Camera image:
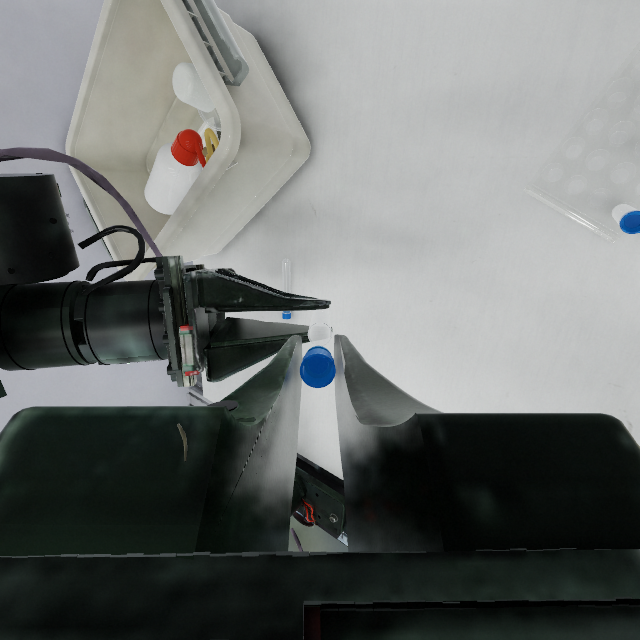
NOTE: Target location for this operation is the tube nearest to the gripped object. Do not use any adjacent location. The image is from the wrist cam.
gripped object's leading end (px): [318, 358]
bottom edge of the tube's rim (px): [319, 345]
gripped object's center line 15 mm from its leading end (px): [317, 369]
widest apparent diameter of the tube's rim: 23 px
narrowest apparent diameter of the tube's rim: 22 px
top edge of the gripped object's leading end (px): [318, 344]
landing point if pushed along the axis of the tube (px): [319, 339]
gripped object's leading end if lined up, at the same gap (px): [318, 352]
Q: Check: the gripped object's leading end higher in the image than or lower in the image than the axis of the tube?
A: lower
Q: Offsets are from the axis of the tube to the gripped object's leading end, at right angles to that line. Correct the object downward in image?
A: No
